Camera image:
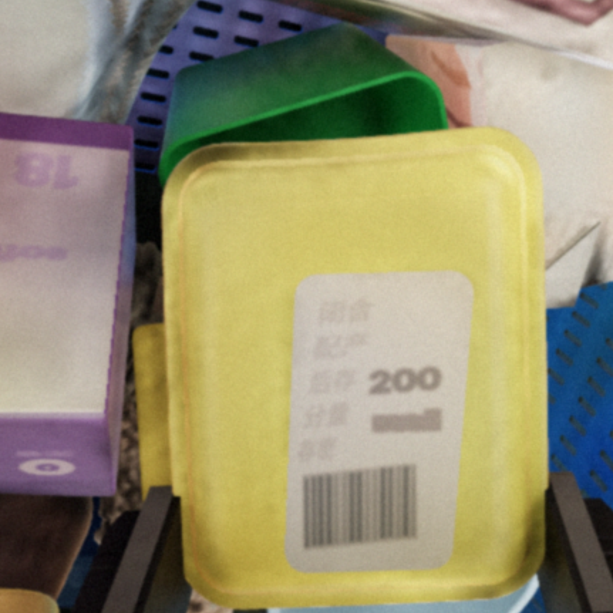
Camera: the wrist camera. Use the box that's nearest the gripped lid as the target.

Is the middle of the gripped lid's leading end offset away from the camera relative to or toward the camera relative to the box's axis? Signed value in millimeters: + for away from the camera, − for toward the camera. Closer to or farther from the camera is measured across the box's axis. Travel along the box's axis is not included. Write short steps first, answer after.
Leading end at (340, 369), box at (340, 262)
Gap along the axis ≈ 45.2 mm
Pushed straight on, it lands at (303, 261)
Its miss has a component of 13.3 px toward the camera
Scale that way ≈ 3.53 px/mm
Offset = 13.3 / 3.53 = 3.8 mm
Answer: -3.8

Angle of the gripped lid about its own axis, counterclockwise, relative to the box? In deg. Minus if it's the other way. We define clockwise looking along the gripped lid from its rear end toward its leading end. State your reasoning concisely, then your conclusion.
Across its leading end, its midline runs from (138, 377) to (542, 361)
Matched to the box, that would run from (147, 424) to (535, 313)
So it's rolled about 14° clockwise
Answer: -14

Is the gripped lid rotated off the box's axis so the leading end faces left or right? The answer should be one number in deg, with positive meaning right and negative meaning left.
5

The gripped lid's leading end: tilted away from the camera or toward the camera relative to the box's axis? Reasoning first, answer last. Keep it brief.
Leading end at (340, 369)
10 mm back along its center line: (336, 378)
If it were straight, that would be at (350, 400)
The difference has a component of 20.7 px toward the camera
At about 4.24 px/mm, that's 20.7 / 4.24 = 4.9 mm
Its rear end leans asin(4.9 / 10) = 29° that way, so its leading end points away from the camera
Answer: away

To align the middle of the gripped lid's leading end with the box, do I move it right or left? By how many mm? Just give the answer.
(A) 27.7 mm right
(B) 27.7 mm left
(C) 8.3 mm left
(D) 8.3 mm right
D

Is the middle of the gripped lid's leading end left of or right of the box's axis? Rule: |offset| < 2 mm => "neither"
left
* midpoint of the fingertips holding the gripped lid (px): (365, 510)
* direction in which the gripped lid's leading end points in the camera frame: [0.00, -0.07, 1.00]
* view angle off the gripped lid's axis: 11°
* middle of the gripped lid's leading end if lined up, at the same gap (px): (384, 368)
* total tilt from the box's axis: 30°
